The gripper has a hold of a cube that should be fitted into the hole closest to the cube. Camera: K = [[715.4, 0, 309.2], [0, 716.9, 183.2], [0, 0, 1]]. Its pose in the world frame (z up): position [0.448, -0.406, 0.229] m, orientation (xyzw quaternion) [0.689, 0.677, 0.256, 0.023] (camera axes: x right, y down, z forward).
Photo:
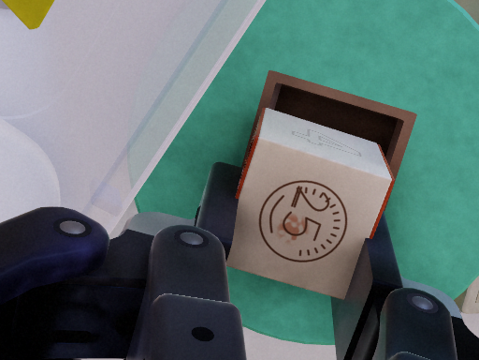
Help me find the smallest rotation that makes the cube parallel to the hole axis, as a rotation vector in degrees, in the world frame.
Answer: [6, -4, -1]
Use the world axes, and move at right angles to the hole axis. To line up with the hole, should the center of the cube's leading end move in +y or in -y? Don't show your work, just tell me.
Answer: +y
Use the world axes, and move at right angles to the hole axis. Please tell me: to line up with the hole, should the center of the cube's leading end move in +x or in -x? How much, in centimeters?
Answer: 0.42 cm -x
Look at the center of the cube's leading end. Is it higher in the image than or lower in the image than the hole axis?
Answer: Lower
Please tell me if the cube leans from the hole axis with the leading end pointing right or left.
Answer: Left
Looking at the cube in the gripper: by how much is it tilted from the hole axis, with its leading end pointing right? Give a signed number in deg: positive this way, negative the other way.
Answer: -6
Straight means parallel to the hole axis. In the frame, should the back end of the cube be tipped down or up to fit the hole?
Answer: up
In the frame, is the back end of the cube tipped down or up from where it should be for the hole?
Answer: down
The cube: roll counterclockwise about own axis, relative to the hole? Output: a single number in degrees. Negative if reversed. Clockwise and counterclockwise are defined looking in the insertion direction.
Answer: -3
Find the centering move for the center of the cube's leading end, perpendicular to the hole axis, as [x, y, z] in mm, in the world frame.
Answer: [-4.2, 4.1, 1.0]
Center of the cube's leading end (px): (302, 179)
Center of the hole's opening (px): (321, 161)
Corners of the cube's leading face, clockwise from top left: (262, 105), (379, 143), (340, 248), (227, 214)
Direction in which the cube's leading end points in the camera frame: [-0.03, -0.30, 0.95]
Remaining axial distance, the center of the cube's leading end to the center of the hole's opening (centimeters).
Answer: Unclear when looking along the axis: about 0.00 to 1.80 cm. A look from the side would help.
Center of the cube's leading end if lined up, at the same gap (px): (321, 163)
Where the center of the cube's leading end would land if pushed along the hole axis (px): (303, 177)
